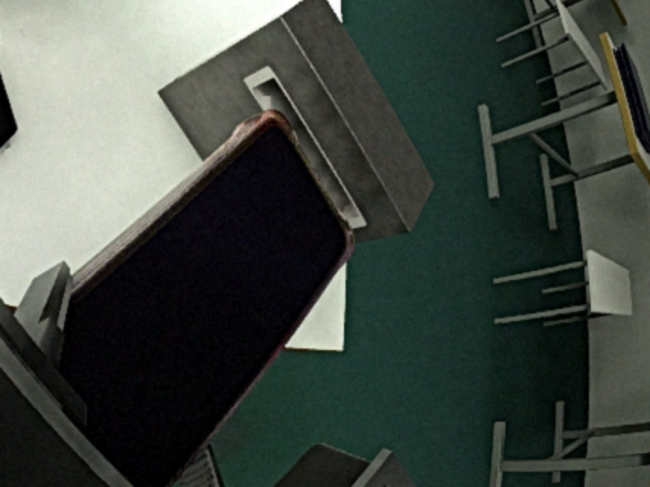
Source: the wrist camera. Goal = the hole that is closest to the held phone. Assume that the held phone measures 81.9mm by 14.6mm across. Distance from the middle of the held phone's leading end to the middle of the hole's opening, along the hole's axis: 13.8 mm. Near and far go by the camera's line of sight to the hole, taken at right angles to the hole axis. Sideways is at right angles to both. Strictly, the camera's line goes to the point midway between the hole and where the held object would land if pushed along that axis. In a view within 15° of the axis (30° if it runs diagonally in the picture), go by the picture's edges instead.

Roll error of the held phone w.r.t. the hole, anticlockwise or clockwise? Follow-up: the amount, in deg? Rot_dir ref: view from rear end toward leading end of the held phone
clockwise, 1°
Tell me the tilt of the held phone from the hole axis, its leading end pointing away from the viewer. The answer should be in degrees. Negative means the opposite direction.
0
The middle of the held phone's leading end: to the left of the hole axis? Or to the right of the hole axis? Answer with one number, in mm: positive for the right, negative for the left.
8.6
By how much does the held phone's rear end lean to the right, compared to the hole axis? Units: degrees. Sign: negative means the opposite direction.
0
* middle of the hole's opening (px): [307, 153]
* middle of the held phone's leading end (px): [310, 177]
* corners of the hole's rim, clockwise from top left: [251, 88], [274, 76], [360, 216], [335, 222]
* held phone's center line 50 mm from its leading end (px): [254, 243]
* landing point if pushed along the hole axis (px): [322, 162]
